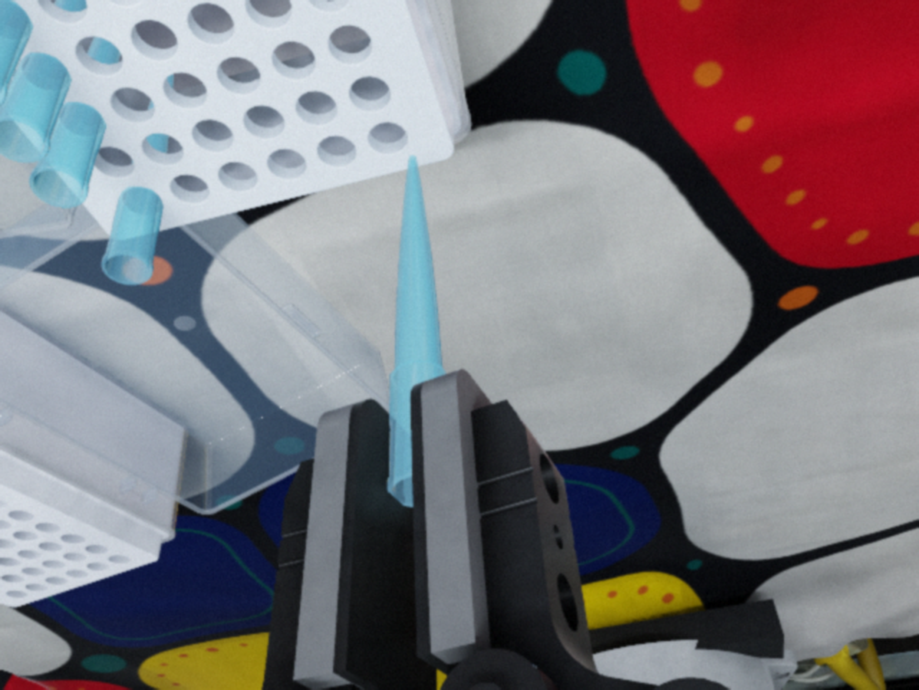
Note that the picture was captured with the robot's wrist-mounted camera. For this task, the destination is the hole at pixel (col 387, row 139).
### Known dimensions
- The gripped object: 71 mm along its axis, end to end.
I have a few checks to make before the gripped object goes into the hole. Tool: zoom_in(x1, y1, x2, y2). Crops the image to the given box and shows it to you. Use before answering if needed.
zoom_in(270, 0, 510, 240)
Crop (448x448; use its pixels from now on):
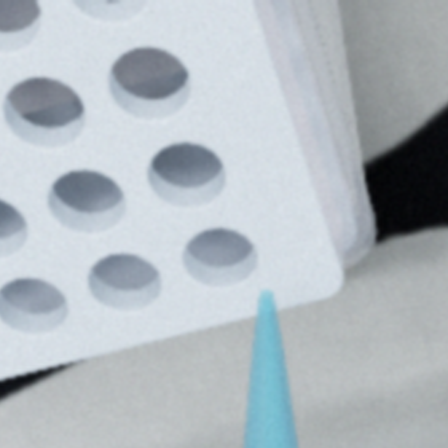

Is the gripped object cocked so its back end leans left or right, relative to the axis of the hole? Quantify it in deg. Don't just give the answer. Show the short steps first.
Leading end at (266, 295)
20 mm back along its center line: (270, 430)
If it were straight, that would be at (273, 434)
The difference has a component of 2.9 px left
At about 10.84 px/mm, that's 2.9 / 10.84 = 0.3 mm
Its back end leans asin(0.3 / 20) = 1° that way, so its leading end points right
Answer: Left, 1 degree

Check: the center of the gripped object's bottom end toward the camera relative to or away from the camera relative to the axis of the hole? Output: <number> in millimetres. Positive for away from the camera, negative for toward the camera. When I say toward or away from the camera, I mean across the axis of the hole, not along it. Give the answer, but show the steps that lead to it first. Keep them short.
Leading end at (266, 295), hole at (220, 259)
Gap along the axis ≈ 8.6 mm
Pushed straight in, it lands at (263, 242)
Its miss has a component of 16.5 px toward the camera
Scale that way ≈ 7.86 px/mm
Offset = 16.5 / 7.86 = 2.1 mm
Answer: -2.1

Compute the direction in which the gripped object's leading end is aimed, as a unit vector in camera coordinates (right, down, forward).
[-0.05, -0.77, 0.64]

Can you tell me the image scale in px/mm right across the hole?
9.6
